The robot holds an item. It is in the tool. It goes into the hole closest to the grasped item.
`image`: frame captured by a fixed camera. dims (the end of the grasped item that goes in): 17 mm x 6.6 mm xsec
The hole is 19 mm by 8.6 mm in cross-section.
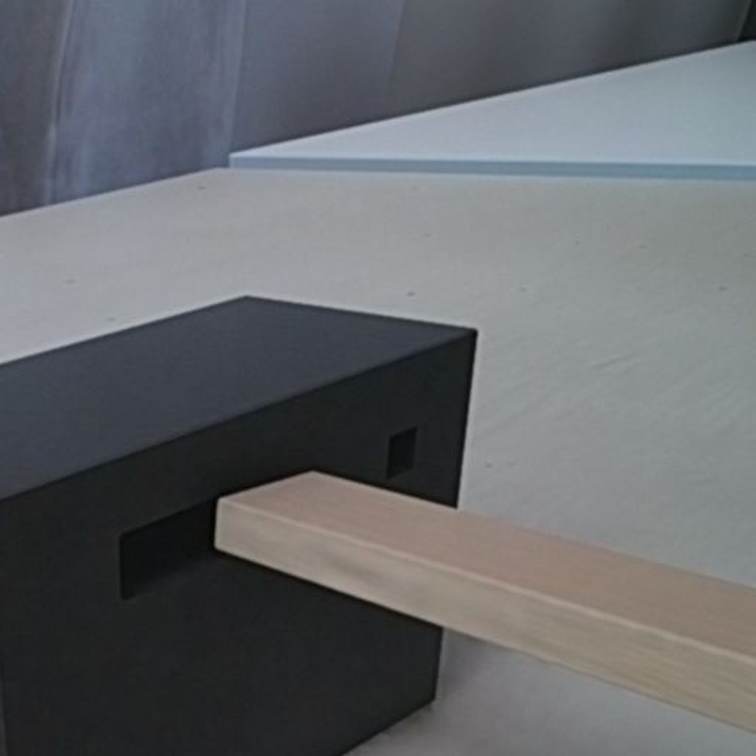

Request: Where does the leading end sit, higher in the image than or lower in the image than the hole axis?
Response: higher
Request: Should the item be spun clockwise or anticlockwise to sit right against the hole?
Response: anticlockwise
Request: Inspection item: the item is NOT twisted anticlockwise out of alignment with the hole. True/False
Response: True
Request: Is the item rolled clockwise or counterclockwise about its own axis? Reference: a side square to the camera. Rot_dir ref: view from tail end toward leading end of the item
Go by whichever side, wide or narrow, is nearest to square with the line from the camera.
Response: counterclockwise
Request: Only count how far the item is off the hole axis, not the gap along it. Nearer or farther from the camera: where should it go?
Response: nearer
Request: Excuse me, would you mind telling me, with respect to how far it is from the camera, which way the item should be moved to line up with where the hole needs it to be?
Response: Nearer the camera
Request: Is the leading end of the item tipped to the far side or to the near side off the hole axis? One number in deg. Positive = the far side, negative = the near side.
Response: 0
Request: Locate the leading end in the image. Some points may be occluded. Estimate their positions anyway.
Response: (263, 508)
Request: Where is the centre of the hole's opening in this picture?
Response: (178, 546)
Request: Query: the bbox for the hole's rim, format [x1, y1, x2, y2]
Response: [118, 489, 234, 605]
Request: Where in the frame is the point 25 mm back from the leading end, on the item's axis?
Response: (446, 563)
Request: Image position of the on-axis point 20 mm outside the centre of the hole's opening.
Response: (316, 594)
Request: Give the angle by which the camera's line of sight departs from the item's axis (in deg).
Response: 53
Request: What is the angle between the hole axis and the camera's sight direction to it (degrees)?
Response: 50
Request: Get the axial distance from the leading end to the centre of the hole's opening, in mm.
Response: 2.6
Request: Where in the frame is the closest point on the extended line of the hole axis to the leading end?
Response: (194, 551)
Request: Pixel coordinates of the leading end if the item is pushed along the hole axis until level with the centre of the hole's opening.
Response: (247, 503)
